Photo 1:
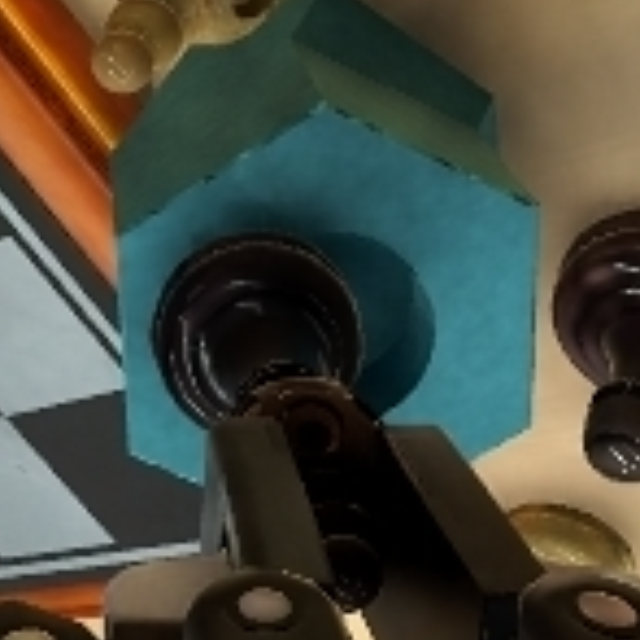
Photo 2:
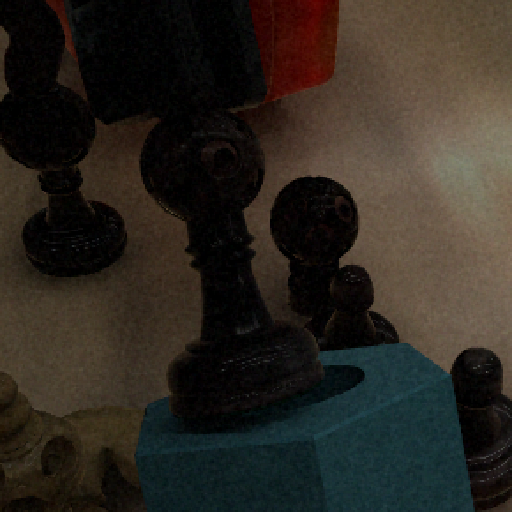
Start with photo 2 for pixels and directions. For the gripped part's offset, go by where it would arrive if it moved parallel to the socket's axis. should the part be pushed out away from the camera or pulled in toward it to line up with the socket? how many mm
pushed out away from the camera, 8.0 mm
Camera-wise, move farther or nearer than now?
Farther
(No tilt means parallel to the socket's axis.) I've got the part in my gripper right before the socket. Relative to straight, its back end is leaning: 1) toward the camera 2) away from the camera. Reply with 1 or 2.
2
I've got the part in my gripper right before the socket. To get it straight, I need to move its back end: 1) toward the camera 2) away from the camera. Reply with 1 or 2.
1
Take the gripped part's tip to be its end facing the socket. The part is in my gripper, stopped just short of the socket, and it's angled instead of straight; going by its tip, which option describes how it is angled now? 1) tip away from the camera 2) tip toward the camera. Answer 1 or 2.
2
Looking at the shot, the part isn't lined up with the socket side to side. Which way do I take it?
Right
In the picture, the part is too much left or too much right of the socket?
Too much left
